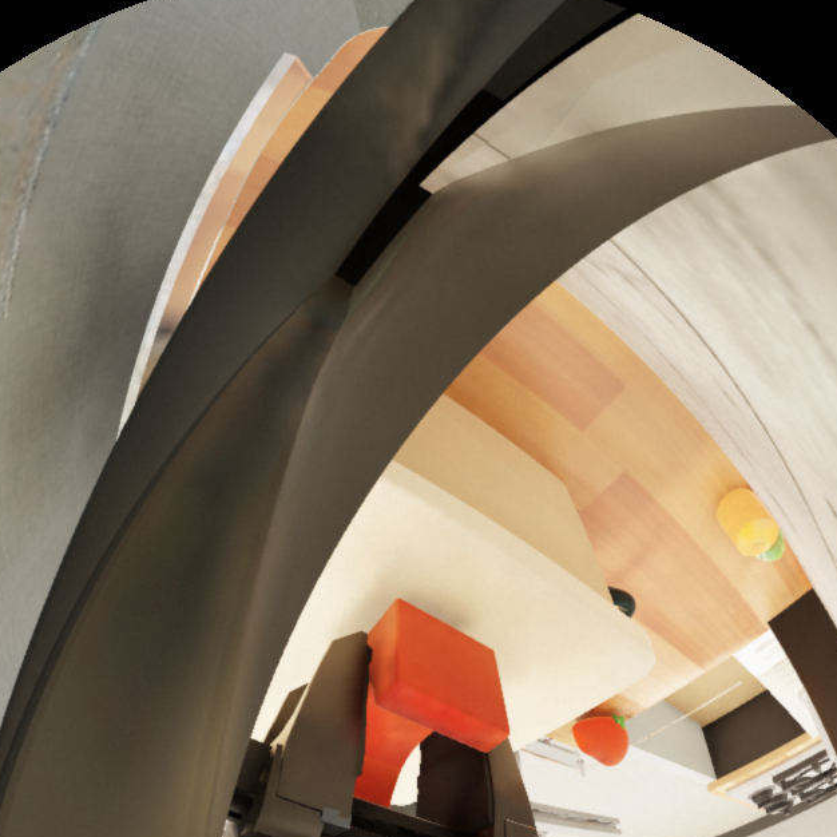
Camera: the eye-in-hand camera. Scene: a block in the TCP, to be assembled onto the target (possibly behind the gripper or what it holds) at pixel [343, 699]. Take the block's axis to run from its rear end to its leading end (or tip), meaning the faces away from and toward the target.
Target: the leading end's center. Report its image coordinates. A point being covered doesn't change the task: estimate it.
(382, 693)
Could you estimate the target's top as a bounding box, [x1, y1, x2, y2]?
[99, 377, 672, 808]
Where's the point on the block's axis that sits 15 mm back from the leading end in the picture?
(381, 735)
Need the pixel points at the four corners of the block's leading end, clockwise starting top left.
(398, 594), (495, 648), (371, 762), (289, 729)
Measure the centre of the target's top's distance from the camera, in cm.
15.4 cm
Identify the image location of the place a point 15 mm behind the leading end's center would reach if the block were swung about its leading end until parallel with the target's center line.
(381, 741)
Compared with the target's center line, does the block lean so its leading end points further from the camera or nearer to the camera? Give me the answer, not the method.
Further
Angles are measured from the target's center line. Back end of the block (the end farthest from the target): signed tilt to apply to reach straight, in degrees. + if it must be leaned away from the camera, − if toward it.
10°
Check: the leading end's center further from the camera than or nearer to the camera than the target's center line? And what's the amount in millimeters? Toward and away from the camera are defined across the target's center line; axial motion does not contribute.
19 mm nearer
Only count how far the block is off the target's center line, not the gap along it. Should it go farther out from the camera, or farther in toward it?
Farther out from the camera, 19 mm.
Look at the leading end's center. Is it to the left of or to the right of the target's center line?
Right
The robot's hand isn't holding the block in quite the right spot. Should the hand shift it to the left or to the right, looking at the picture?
It should shift it to the left.
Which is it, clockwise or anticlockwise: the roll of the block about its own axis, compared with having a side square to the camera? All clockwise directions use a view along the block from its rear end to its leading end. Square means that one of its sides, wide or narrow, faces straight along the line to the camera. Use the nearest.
Clockwise
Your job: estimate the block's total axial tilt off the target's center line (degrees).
10
